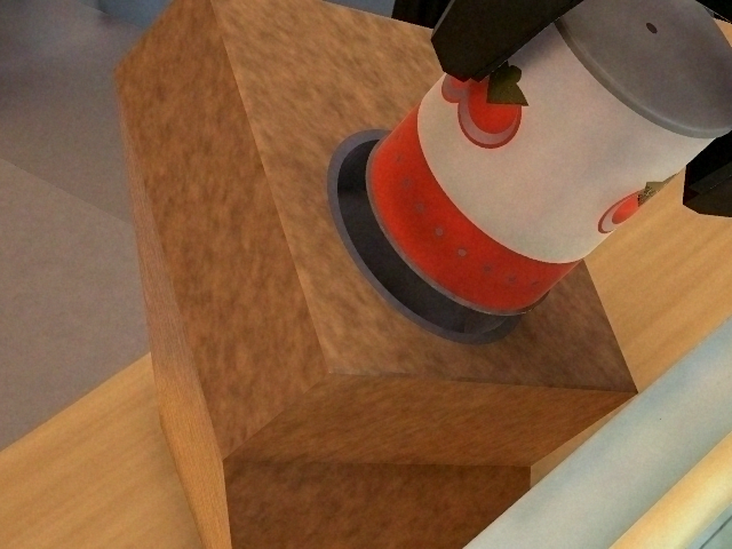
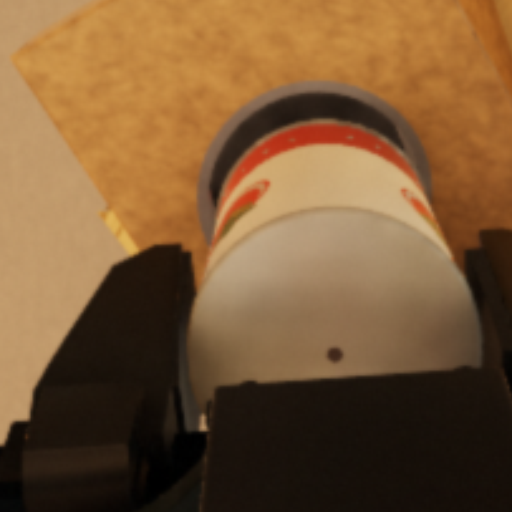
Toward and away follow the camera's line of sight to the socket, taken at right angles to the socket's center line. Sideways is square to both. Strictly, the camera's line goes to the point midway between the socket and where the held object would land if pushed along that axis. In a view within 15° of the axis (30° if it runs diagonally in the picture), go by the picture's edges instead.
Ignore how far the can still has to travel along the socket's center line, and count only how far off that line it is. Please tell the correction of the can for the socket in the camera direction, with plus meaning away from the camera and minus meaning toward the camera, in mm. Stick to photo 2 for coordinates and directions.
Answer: -3.2 mm

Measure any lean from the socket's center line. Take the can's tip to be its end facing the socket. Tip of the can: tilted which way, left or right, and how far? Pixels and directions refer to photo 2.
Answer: 4° to the right

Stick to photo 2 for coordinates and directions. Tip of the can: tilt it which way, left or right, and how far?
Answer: 4° to the left

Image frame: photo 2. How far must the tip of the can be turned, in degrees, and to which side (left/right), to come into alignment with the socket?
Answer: 4 degrees, left
